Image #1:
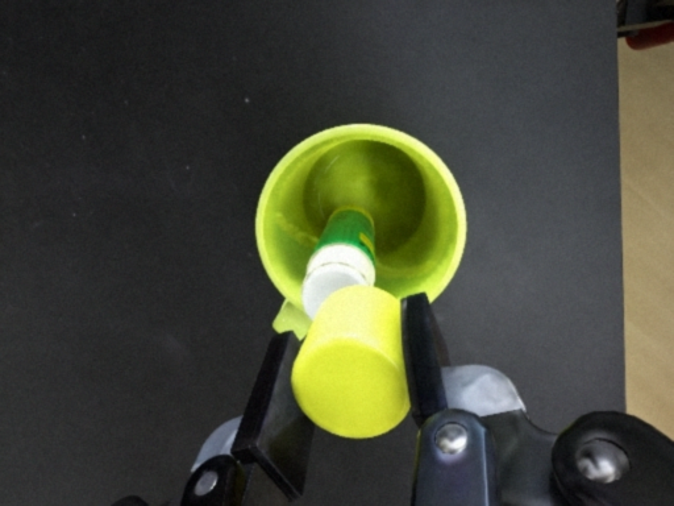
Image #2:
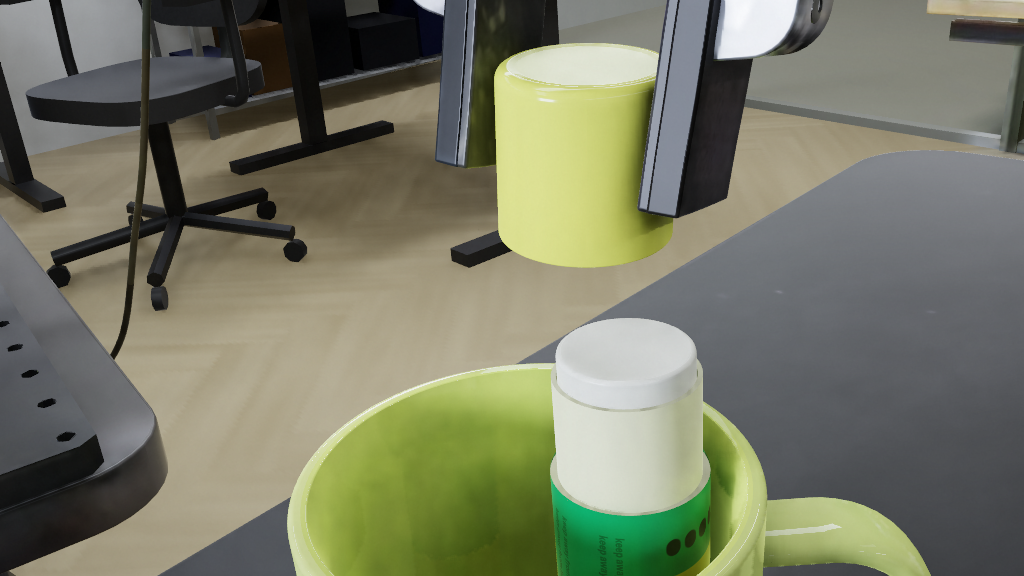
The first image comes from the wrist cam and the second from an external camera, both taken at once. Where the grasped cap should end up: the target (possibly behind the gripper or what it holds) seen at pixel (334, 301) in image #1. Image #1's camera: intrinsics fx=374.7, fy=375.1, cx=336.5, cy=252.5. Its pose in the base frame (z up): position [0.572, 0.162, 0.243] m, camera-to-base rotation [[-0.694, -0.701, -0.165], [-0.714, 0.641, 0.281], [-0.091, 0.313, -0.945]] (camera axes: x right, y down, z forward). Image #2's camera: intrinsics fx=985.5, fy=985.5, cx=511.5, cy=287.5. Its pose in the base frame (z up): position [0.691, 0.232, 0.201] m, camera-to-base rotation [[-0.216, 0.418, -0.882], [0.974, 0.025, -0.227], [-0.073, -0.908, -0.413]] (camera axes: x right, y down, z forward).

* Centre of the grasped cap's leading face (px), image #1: (362, 329)
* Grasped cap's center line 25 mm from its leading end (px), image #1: (352, 379)
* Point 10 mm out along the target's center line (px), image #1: (331, 313)
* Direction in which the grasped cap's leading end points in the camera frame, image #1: [0.17, -0.31, 0.93]
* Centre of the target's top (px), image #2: (625, 347)
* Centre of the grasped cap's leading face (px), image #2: (585, 228)
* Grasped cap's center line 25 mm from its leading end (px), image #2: (586, 91)
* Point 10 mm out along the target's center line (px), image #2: (623, 296)
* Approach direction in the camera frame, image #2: [0.07, 0.91, 0.41]
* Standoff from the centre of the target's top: 19.3 mm
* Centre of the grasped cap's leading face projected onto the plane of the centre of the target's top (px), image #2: (589, 326)
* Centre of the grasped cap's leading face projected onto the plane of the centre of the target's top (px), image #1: (364, 302)
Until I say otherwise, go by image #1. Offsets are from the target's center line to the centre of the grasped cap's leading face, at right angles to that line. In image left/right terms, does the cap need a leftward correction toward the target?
Yes
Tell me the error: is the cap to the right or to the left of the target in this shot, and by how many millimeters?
To the right, 10.7 millimeters
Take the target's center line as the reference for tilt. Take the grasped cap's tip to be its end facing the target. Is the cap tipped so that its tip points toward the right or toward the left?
Its tip points toward the right.
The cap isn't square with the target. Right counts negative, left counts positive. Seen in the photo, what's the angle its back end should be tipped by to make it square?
-5°
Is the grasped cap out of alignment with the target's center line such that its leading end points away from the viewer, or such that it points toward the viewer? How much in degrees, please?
Toward, 1°
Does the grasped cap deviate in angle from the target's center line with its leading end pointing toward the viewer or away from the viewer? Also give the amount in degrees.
Toward, 1°
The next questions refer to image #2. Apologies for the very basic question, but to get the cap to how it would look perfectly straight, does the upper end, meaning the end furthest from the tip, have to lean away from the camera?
Yes
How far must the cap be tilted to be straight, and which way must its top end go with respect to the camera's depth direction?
4 degrees, top end away from the camera
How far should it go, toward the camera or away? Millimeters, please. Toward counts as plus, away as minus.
+8.7 mm
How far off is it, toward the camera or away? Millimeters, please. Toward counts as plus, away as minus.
-8.7 mm
